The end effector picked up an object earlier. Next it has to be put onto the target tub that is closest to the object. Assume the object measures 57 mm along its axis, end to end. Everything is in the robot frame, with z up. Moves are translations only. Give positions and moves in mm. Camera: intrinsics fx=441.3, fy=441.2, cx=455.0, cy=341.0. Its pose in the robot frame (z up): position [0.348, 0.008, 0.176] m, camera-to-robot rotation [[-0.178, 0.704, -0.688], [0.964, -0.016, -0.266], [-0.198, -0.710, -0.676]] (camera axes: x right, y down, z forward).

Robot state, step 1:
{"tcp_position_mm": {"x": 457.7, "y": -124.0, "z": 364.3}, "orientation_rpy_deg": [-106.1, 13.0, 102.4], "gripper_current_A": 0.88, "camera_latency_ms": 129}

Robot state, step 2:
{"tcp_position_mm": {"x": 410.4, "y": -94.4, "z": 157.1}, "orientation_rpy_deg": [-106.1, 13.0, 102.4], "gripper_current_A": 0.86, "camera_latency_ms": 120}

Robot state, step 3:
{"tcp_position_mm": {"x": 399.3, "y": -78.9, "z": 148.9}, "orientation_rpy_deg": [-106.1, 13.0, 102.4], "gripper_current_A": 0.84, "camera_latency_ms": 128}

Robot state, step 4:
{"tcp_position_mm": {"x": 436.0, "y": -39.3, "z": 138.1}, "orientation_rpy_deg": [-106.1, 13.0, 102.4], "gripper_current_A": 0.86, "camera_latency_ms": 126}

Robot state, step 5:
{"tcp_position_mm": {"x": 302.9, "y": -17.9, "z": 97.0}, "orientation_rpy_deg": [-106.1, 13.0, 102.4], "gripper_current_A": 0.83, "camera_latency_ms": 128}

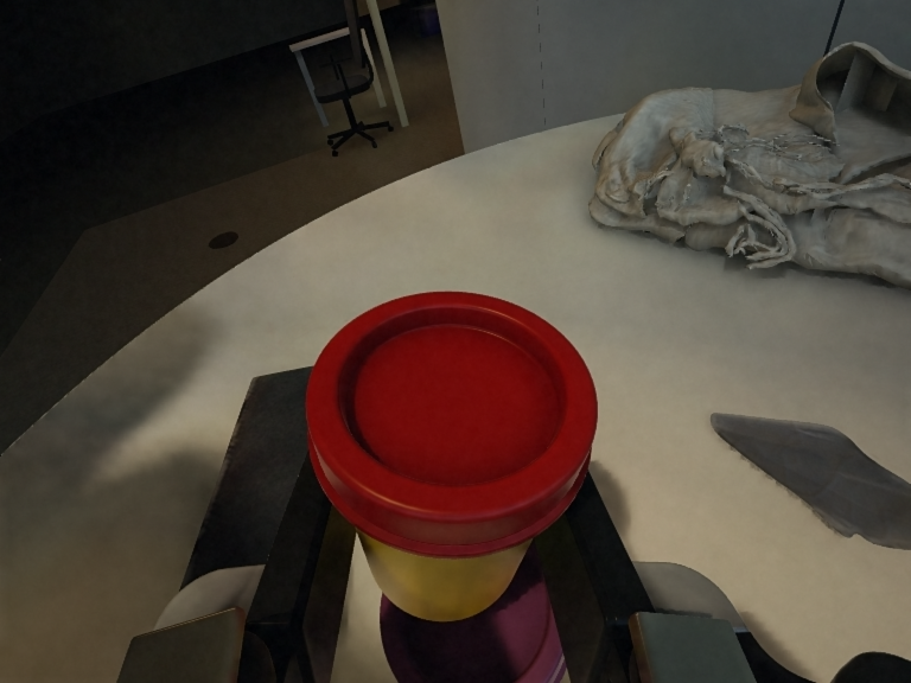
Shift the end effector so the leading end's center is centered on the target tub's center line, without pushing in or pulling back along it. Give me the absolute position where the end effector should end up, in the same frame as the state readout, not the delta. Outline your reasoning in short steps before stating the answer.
Now at {"x": 302.9, "y": -17.9, "z": 97.0}
Move by {"x": 8.2, "y": 4.9, "z": 0.0}
x: 302.9 + 8.2 = 311.1
y: -17.9 + 4.9 = -13.0
z: 97.0 + 0.0 = 97.0
Answer: {"x": 311.1, "y": -13.0, "z": 97.0}
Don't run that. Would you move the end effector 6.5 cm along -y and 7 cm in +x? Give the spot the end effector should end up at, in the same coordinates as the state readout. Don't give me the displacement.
{"x": 372.9, "y": -82.9, "z": 97.0}
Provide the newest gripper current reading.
0.83 A
